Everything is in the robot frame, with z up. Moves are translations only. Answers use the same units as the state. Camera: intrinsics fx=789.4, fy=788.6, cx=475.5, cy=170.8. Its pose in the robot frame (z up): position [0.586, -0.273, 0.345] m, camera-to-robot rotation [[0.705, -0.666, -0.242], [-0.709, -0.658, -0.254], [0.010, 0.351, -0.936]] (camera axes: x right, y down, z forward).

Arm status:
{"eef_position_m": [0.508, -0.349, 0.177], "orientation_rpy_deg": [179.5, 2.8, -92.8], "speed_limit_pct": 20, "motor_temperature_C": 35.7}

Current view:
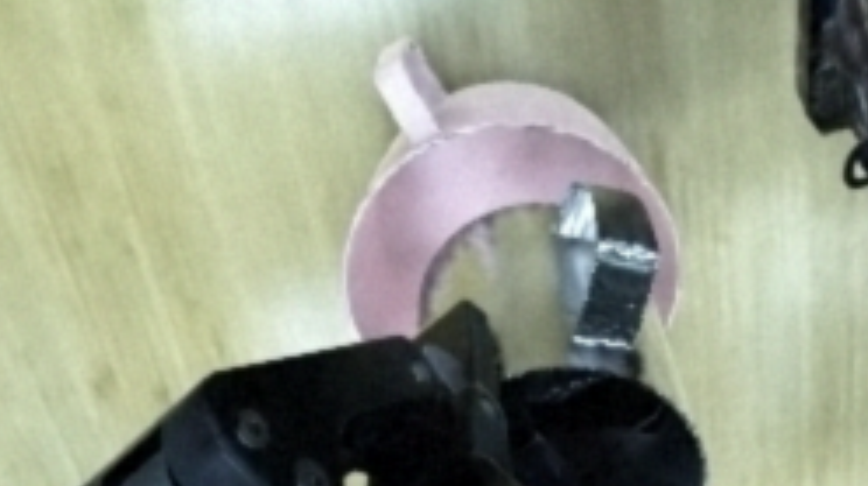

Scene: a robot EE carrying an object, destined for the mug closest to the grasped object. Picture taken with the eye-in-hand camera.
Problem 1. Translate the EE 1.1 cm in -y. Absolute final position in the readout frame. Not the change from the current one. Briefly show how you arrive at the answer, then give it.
Now at [0.508, -0.349, 0.177]
Move by [0.000, -0.011, 0.000]
x: 0.508 + 0.000 = 0.508
y: -0.349 - 0.011 = -0.360
z: 0.177 + 0.000 = 0.177
Answer: [0.508, -0.360, 0.177]

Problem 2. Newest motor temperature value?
35.7 C
